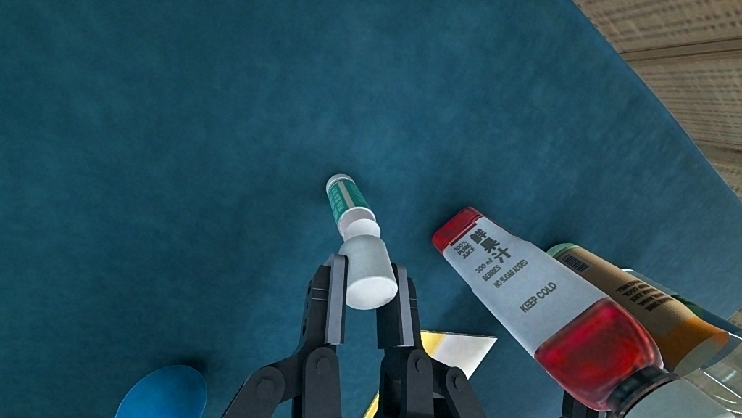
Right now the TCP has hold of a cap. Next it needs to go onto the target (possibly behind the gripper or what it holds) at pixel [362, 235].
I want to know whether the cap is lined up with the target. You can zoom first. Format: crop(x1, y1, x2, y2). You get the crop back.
crop(300, 200, 440, 340)
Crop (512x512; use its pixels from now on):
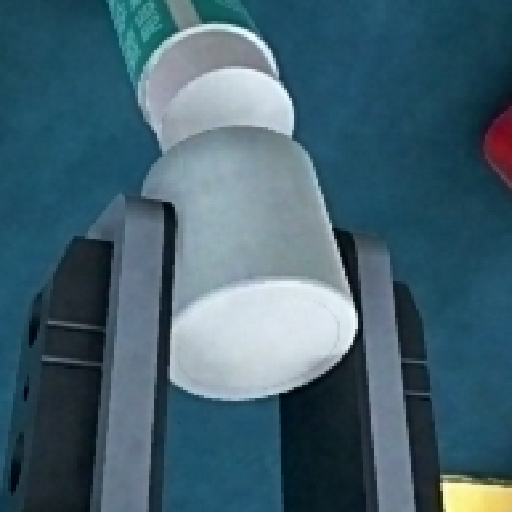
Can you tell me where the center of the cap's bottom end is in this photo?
(229, 188)
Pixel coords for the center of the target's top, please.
(228, 129)
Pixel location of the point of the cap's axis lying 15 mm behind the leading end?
(245, 273)
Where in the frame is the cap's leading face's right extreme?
(312, 161)
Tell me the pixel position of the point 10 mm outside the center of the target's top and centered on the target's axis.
(243, 163)
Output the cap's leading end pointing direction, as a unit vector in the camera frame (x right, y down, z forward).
[-0.17, -0.62, 0.77]
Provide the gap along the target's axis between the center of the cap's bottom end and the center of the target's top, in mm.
14 mm
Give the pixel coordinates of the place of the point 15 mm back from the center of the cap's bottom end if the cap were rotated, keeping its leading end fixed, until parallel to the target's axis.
(255, 252)
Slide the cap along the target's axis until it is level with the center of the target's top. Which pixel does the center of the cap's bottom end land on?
(208, 137)
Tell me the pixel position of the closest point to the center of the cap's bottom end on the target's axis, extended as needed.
(250, 179)
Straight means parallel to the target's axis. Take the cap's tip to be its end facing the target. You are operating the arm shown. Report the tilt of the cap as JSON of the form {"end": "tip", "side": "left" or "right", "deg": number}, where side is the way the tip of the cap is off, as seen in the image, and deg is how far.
{"end": "tip", "side": "right", "deg": 9}
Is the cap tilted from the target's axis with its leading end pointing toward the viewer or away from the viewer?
toward
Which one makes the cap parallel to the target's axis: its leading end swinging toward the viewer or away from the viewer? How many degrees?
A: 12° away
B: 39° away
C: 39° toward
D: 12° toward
A
